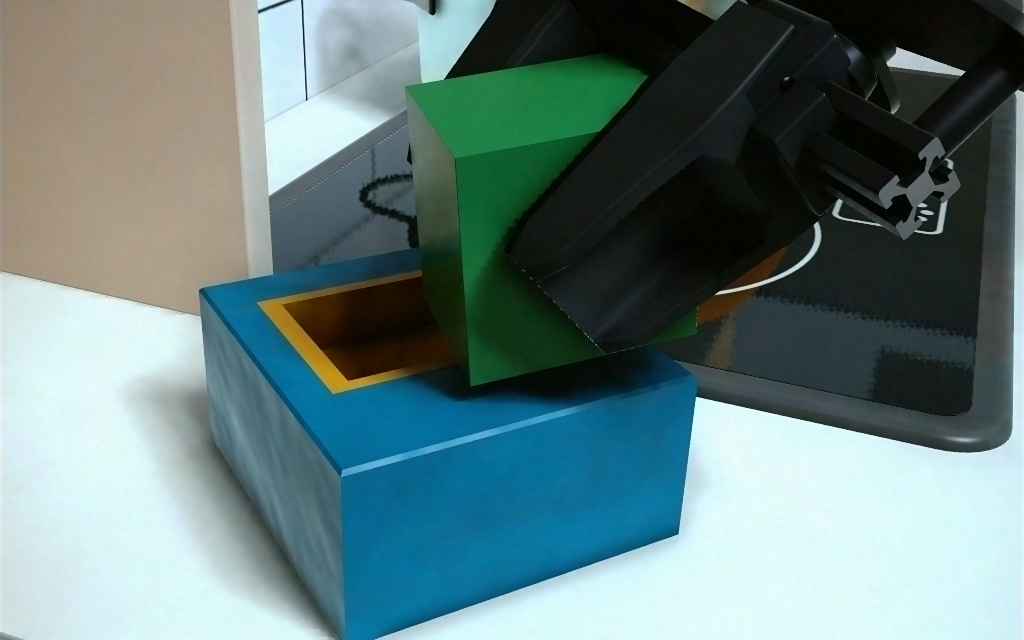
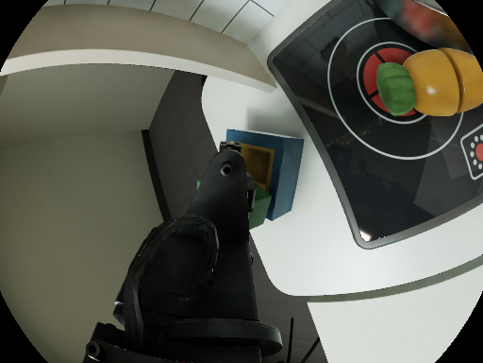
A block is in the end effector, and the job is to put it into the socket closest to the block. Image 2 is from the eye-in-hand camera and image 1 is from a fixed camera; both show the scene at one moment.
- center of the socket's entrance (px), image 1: x=423, y=316
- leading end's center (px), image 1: x=556, y=316
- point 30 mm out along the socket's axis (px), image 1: x=424, y=150
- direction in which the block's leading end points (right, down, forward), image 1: [0.04, 0.83, 0.56]
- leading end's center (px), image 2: x=251, y=197
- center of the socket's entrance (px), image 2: x=248, y=165
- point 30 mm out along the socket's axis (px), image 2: x=219, y=169
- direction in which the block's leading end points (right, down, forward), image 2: [0.79, -0.17, 0.59]
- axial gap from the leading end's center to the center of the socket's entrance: 7.0 mm
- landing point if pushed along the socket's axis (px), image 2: x=257, y=195
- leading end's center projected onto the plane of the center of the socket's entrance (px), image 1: x=553, y=354
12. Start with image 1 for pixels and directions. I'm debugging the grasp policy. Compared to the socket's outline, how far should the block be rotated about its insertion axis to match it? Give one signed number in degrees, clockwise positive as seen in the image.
-11°
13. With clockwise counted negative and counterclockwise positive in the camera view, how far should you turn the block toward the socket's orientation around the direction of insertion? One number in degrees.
+11°
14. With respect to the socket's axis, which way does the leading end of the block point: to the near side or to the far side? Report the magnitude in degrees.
far side, 7 deg
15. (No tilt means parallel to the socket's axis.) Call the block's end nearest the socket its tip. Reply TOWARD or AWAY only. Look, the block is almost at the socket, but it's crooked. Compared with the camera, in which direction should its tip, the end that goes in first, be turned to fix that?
TOWARD
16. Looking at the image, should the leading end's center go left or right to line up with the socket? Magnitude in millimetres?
left, 22.1 mm
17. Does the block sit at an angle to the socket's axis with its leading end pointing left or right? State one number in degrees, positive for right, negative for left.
+4
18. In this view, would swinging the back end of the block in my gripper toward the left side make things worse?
Yes
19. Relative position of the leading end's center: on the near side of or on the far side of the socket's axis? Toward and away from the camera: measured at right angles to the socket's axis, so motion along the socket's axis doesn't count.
near side
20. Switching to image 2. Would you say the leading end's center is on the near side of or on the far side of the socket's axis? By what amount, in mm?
near side, 2.8 mm
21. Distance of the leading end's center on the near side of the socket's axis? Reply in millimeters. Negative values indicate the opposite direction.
+2.8
